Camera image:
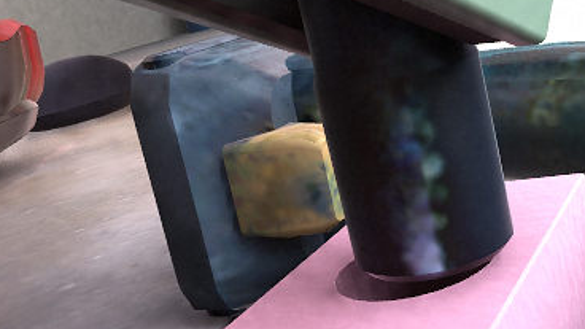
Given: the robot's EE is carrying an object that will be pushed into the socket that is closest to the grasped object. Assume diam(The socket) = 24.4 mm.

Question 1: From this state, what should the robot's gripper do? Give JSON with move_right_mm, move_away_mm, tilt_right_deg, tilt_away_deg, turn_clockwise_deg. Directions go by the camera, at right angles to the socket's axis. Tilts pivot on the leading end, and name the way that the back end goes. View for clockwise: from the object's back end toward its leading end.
{"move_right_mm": -3.4, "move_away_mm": 1.0, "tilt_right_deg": -1, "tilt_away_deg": 0, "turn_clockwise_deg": 0}
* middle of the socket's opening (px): (414, 263)
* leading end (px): (435, 252)
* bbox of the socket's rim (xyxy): [334, 231, 496, 301]
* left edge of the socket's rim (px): (334, 283)
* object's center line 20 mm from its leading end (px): (406, 120)
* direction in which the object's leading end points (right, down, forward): [0.22, 0.96, 0.19]
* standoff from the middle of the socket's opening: 1.2 mm
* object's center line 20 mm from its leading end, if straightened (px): (403, 121)
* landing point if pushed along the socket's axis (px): (437, 260)
